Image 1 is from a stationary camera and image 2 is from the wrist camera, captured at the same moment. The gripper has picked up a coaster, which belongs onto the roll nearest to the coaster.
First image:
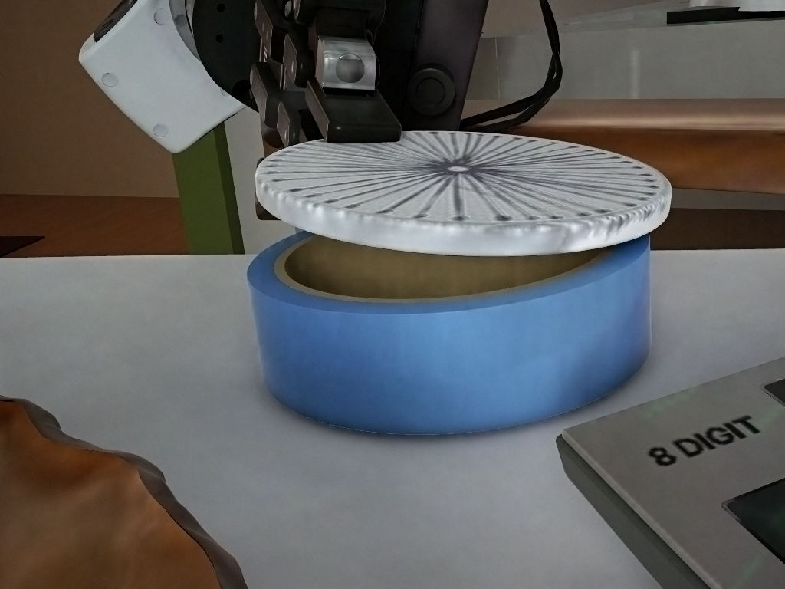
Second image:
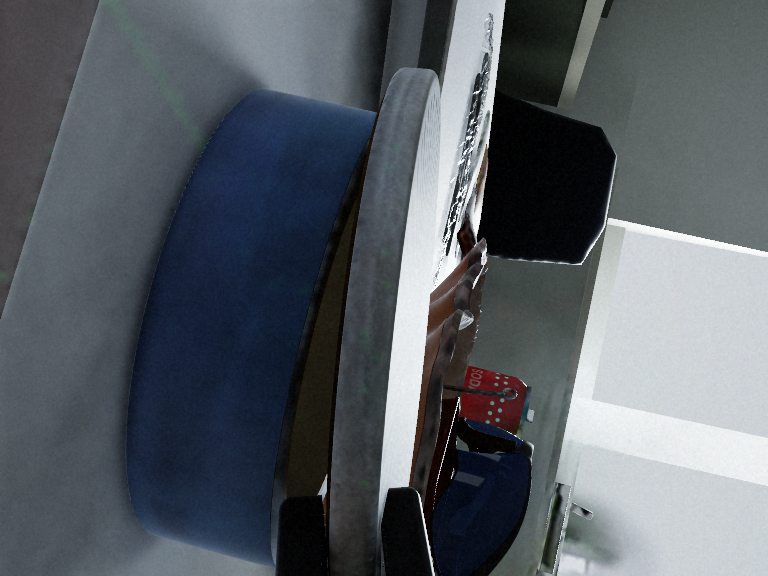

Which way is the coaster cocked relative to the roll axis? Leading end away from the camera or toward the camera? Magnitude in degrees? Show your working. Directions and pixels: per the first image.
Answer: If it were straight, the coaster would be seen about 77° from end-on
It's seen about 75° from end-on
Its back end leans 77 - 75 = 2° toward the camera, so its leading end points away from the camera
Answer: Away, 2°

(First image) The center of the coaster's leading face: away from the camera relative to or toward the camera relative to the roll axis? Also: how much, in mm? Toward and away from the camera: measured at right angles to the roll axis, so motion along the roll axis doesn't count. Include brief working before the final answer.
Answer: The first image: leading end at (459, 197), roll at (445, 245)
The second image: leading end at (373, 341), roll at (344, 341)
Let g be the gap along the axis, d the offset away from the first image's camera, and s the offset to the right in the first image
s ≈ 4.6 mm
In the first image it looks 11.8 mm out along the axis: 0.96 g + 0.27 d = 11.8
In the second image it looks 5.5 mm out along the axis: 0.99 g - 0.14 d - 0.03 s = 5.5
Solving: g = 7.9 mm, d = 15.6 mm
Answer: Away, 15.6 mm

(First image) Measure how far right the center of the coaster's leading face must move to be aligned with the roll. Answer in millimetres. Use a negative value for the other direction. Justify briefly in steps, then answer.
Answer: Leading end at (459, 197), roll at (445, 245)
Gap along the axis ≈ 7.9 mm
Pushed straight on, it lands at (462, 227)
Its miss has a component of 18.6 px right
Scale that way ≈ 4.0 px/mm
Offset = 18.6 / 4.0 = 4.6 mm
Answer: -4.6
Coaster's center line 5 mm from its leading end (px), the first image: (460, 178)
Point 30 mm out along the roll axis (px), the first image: (434, 121)
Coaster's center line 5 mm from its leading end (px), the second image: (399, 344)
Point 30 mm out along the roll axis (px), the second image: (482, 374)
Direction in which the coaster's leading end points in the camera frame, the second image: [-0.99, -0.10, 0.10]
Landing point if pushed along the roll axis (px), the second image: (334, 331)

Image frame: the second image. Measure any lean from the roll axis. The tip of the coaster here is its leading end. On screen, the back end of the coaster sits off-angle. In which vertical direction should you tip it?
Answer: Down
